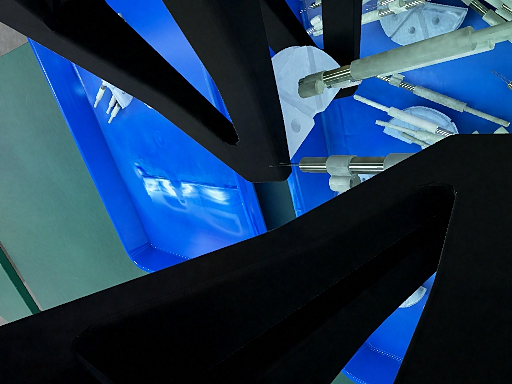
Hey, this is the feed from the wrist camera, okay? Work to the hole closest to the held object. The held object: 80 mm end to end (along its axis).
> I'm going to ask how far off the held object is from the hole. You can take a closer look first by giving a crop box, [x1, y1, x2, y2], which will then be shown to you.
[200, 60, 410, 270]
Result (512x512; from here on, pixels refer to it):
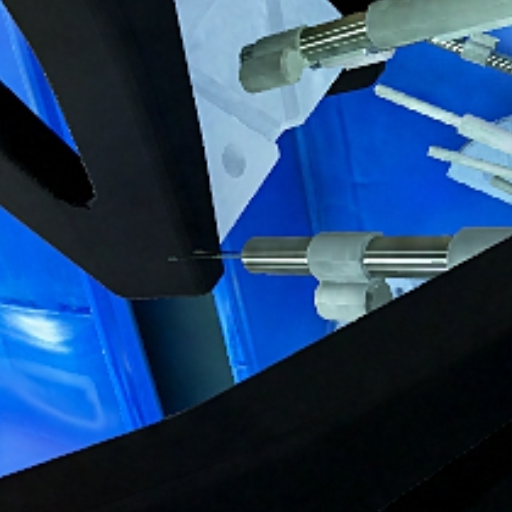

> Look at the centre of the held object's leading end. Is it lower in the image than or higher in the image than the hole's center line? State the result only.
lower

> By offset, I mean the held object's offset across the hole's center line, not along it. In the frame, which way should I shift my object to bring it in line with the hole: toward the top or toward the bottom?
top

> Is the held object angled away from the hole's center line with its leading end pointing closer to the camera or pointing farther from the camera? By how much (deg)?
farther, 7°

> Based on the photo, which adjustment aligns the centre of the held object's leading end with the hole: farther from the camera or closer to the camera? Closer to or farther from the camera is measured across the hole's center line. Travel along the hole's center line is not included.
farther

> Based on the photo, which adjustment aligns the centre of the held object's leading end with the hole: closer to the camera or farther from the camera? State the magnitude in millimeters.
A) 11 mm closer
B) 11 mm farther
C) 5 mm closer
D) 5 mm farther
B

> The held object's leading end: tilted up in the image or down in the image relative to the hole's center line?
up

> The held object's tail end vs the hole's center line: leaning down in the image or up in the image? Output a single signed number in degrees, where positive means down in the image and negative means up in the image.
4
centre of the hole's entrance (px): (232, 161)
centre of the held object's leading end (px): (176, 254)
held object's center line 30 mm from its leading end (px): (428, 258)
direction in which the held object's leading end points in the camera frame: [-0.61, -0.06, 0.79]
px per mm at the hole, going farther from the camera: 6.1

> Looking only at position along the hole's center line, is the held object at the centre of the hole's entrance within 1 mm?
yes
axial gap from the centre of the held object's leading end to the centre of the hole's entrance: 0 mm
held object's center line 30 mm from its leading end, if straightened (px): (451, 225)
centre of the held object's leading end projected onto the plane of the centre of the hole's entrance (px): (174, 254)
